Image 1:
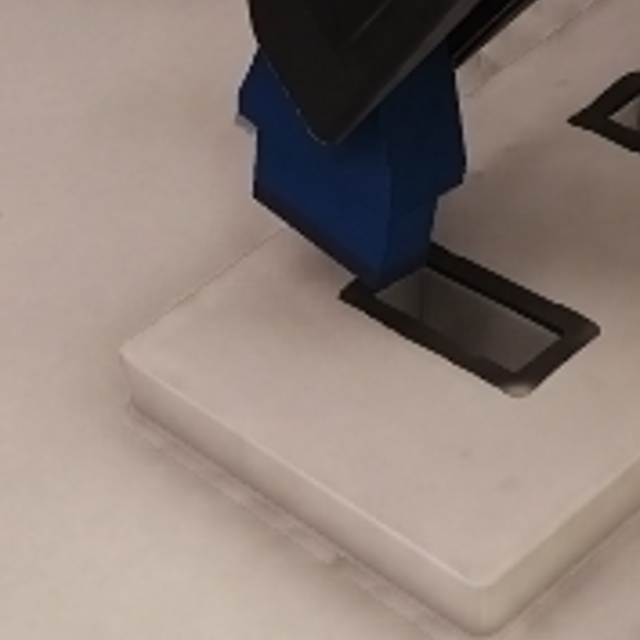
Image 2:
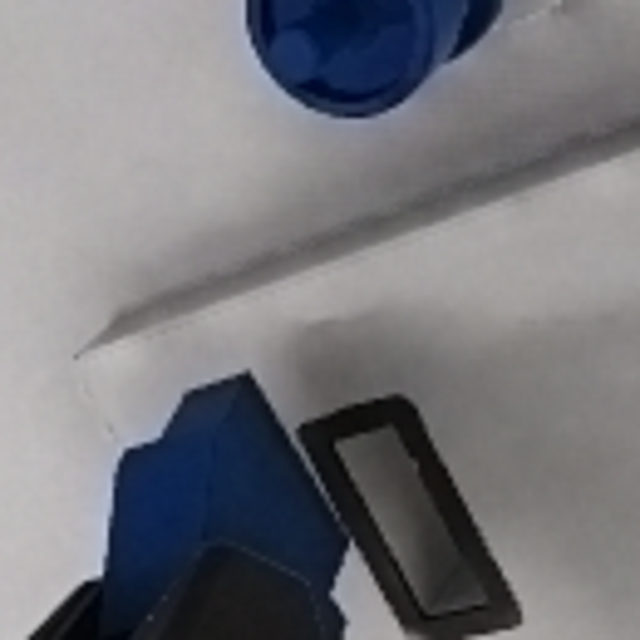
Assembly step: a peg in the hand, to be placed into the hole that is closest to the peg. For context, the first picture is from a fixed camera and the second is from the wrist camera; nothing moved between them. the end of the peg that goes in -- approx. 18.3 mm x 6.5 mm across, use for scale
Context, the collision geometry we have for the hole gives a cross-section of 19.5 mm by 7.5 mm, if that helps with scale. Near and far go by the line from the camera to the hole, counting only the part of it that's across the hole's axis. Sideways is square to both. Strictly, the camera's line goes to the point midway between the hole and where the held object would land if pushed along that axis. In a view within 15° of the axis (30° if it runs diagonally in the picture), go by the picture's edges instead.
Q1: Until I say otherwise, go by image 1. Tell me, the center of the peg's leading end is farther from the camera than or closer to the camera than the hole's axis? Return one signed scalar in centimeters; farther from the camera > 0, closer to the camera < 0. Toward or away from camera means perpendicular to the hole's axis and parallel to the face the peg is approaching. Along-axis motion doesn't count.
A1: +0.52
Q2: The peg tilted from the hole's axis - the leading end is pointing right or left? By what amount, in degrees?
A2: left, 11°
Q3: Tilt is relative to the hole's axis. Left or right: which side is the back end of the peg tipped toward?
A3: Right
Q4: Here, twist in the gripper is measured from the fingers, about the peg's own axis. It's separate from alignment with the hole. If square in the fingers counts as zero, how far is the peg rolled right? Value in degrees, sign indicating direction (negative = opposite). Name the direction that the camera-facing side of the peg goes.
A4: -2
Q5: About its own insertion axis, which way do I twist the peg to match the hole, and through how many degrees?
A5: Counterclockwise, through 3 degrees.
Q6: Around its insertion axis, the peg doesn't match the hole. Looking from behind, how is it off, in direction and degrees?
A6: Clockwise by 3°
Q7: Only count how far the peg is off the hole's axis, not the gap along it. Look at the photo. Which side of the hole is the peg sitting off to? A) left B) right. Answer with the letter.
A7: A
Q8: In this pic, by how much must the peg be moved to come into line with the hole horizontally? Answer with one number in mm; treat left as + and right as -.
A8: -11.7 mm
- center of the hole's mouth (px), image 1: (464, 311)
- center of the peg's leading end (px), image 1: (337, 230)
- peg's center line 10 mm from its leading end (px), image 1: (348, 142)
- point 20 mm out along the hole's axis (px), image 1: (459, 136)
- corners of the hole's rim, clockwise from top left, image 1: (366, 293), (417, 254), (568, 331), (515, 374)
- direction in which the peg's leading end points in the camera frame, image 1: [0.00, 0.59, 0.81]
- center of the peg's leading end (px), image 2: (268, 468)
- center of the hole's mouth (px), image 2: (410, 526)
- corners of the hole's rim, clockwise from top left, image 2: (325, 443), (396, 422), (492, 607), (422, 623)
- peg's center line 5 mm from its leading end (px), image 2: (253, 503)
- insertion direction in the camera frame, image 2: [0.42, -0.43, 0.80]
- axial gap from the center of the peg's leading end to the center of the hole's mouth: 0.74 cm
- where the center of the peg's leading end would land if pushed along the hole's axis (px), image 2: (304, 425)
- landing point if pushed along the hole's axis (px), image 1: (343, 290)
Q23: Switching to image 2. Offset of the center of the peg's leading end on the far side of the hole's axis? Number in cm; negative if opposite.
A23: -0.20
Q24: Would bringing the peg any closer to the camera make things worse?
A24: Yes
